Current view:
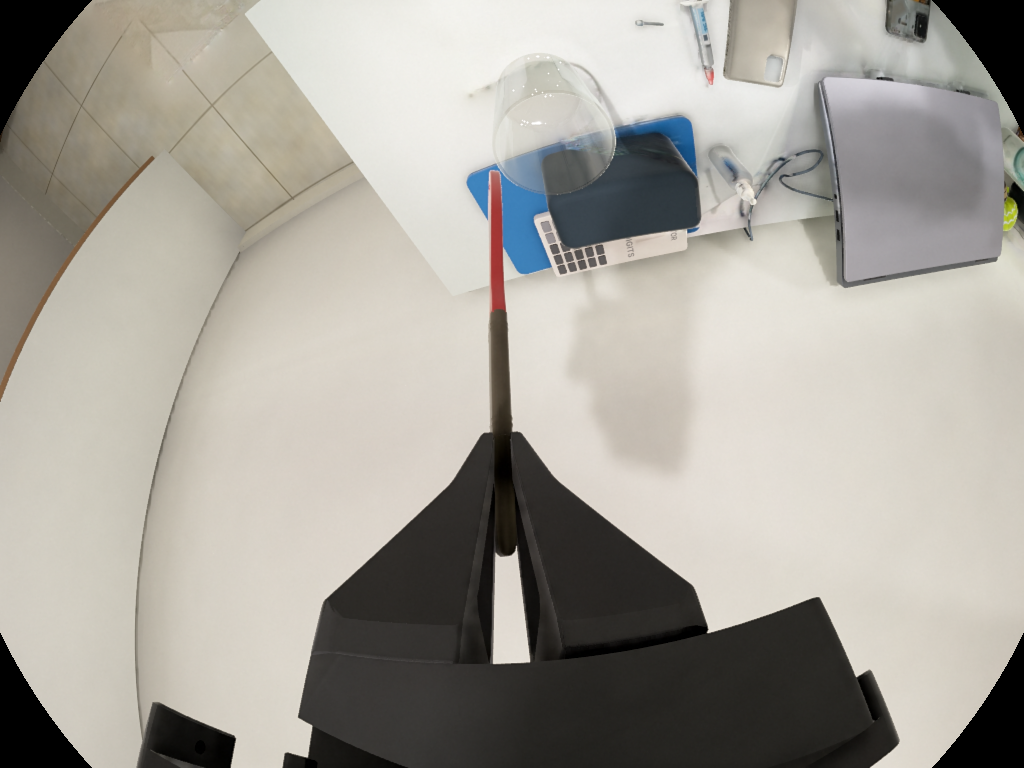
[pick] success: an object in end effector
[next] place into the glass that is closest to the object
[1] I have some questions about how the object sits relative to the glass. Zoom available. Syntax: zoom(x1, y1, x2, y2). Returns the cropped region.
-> zoom(290, 0, 650, 360)
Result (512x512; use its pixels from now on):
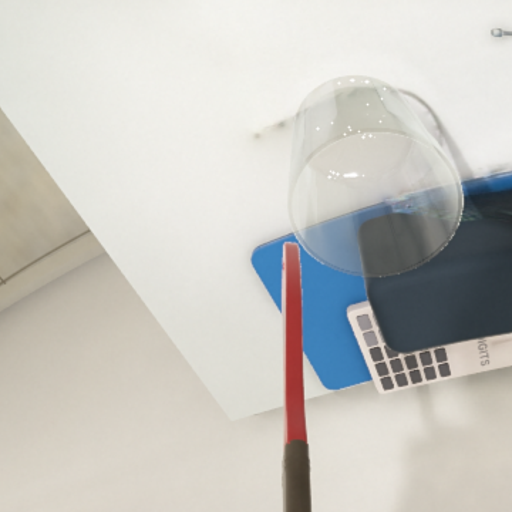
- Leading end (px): [290, 245]
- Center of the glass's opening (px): [376, 207]
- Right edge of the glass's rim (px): [459, 203]
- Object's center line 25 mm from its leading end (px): [291, 284]
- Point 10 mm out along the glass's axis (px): [379, 217]
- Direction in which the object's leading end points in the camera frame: [-0.04, -0.89, 0.45]
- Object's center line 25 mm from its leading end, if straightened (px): [290, 282]
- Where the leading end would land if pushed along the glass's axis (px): [291, 178]
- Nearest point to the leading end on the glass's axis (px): [394, 280]
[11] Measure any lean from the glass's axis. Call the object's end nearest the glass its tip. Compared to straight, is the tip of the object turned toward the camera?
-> Yes
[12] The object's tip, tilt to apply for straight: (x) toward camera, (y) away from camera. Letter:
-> y
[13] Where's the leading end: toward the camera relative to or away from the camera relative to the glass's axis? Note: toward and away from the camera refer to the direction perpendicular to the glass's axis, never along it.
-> Toward
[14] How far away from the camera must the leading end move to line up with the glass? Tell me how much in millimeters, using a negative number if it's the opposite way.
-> 21.1
